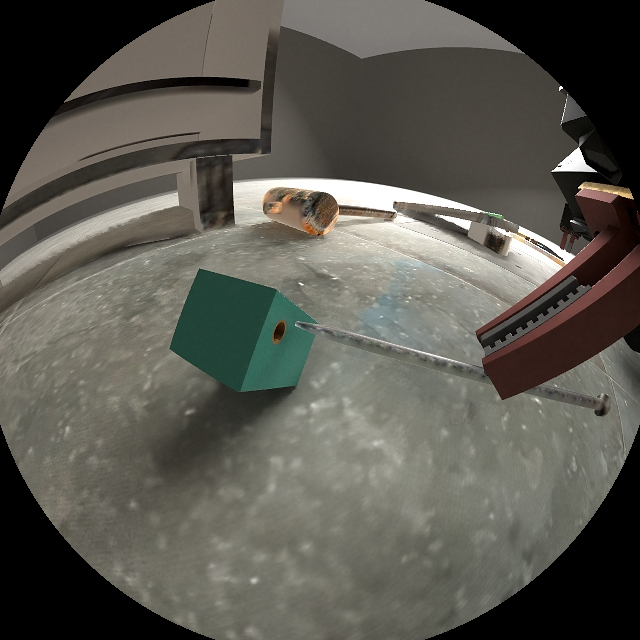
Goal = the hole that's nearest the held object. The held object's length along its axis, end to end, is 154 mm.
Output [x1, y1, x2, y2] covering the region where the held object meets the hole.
[250, 260, 380, 390]
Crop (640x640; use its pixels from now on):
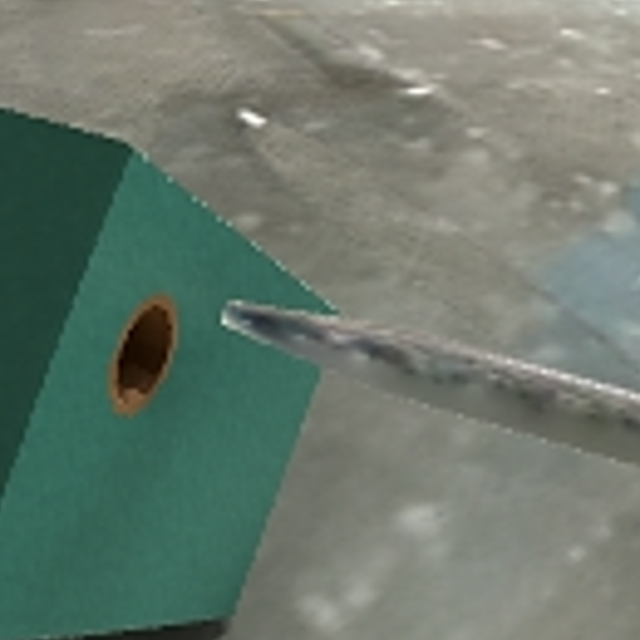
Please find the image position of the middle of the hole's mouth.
(144, 355)
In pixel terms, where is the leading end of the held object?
(227, 313)
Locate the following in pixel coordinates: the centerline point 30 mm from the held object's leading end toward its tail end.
(604, 420)
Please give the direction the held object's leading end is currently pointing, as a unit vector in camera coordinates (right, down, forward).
[-0.92, -0.25, 0.31]
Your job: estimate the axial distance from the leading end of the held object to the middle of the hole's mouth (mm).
1.5 mm
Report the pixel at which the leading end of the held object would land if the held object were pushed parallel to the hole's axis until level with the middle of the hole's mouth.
(211, 307)
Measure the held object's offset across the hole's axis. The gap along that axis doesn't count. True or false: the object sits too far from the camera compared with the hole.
True
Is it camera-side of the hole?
No.
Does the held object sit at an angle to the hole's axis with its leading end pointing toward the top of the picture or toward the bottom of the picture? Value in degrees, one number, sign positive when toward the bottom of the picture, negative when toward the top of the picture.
2.3
